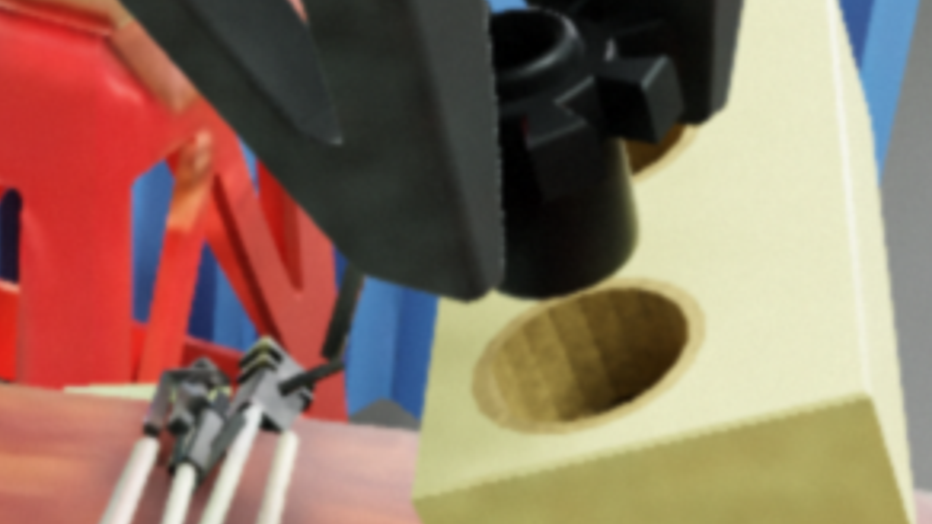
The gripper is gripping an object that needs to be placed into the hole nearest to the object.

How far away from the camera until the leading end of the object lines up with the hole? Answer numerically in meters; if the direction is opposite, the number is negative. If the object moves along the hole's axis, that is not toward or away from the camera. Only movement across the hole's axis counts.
0.0040

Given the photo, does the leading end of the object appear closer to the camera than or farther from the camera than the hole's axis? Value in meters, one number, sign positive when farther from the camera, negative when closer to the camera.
-0.0040

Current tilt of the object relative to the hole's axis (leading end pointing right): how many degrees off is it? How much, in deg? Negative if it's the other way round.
-5

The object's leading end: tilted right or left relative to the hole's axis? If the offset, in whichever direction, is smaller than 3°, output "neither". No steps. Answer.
Left

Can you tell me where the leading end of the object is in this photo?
(561, 257)

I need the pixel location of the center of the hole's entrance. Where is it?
(588, 353)

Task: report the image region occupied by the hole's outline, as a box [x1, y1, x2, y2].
[487, 288, 688, 422]

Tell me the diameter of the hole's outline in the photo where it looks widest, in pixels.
211

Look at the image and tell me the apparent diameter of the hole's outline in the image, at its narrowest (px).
119

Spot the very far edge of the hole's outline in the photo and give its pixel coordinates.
(566, 299)

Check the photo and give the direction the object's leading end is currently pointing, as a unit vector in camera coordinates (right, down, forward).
[0.18, 0.78, 0.60]

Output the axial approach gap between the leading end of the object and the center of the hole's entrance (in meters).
0.0125

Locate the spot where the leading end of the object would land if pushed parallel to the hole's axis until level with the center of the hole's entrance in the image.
(607, 374)
